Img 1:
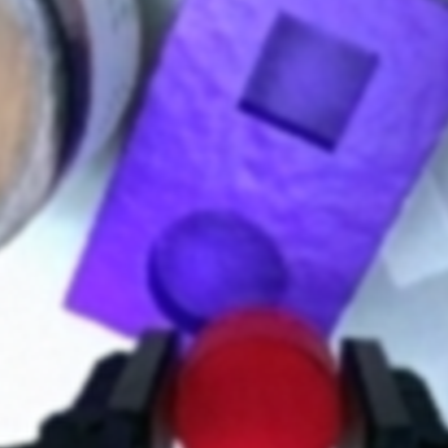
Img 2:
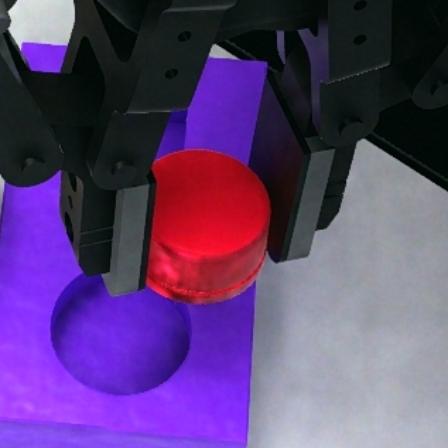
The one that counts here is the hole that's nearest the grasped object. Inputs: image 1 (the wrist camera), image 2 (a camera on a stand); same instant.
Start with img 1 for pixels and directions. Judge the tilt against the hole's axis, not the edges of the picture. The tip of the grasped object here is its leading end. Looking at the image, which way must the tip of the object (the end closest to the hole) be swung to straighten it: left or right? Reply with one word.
right
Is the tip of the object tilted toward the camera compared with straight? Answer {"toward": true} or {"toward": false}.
{"toward": false}
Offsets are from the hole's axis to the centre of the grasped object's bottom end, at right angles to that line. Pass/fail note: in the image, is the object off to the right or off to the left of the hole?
Off to the right
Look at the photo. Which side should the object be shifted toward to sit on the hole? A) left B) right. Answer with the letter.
A
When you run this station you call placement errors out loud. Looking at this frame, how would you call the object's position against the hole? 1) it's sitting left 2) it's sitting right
2
